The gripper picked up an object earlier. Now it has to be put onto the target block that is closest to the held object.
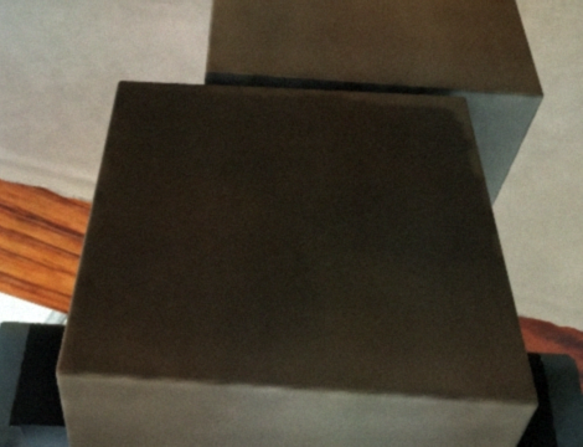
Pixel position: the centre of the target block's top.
[343, 199]
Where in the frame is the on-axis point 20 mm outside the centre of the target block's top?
[348, 280]
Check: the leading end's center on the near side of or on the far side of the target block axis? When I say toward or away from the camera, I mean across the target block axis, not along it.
Near side
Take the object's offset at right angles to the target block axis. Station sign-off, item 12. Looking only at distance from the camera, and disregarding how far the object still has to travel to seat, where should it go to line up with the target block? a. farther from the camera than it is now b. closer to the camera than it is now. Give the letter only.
a
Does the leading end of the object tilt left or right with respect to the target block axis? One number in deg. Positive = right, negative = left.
0
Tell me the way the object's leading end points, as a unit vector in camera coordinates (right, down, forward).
[0.08, -0.71, 0.70]
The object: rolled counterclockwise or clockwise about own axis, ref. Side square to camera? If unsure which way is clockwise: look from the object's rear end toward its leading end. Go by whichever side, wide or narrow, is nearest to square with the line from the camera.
Clockwise
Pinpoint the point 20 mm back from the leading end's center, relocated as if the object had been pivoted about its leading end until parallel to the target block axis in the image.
[276, 301]
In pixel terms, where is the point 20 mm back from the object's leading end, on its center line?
[276, 296]
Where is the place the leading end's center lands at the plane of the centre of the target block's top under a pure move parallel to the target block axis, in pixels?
[276, 190]
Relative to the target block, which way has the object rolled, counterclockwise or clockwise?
Counterclockwise
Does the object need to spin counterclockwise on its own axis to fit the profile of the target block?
No
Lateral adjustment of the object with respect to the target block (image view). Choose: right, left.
Right
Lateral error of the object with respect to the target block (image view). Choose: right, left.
Left
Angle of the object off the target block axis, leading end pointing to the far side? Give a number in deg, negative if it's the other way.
4
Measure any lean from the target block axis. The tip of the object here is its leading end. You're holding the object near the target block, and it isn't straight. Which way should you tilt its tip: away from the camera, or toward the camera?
toward
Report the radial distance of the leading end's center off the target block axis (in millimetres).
13.3 mm
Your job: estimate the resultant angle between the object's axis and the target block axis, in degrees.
4°
